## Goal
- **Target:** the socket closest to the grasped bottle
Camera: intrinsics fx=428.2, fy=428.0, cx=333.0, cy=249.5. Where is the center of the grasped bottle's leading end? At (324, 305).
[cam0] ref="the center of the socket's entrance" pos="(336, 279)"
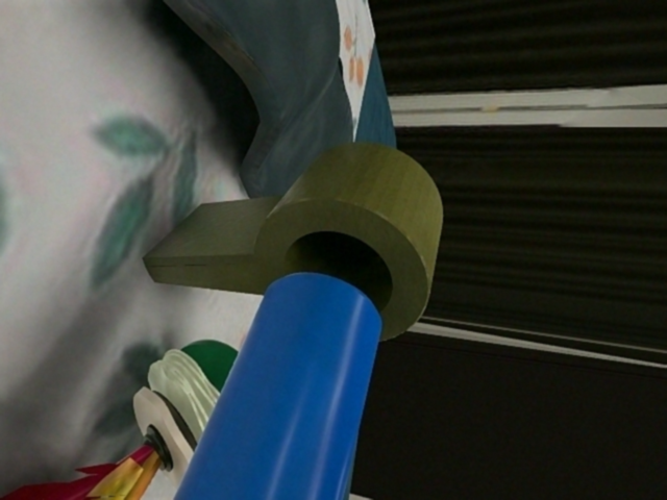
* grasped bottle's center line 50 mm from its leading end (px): (263, 491)
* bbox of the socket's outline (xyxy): [283, 231, 392, 320]
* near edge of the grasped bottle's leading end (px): (339, 276)
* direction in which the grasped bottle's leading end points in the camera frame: [0.26, -0.74, 0.62]
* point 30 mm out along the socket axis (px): (303, 350)
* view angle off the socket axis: 42.8°

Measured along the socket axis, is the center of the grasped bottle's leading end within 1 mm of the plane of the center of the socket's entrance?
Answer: no
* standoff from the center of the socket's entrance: 12 mm
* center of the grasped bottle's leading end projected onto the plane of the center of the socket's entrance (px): (336, 280)

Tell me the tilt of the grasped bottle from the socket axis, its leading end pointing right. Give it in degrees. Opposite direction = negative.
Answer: -5.3

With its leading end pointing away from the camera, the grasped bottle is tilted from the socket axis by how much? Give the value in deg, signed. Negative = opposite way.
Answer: -12.5

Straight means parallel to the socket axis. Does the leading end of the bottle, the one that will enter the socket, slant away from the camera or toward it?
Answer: toward
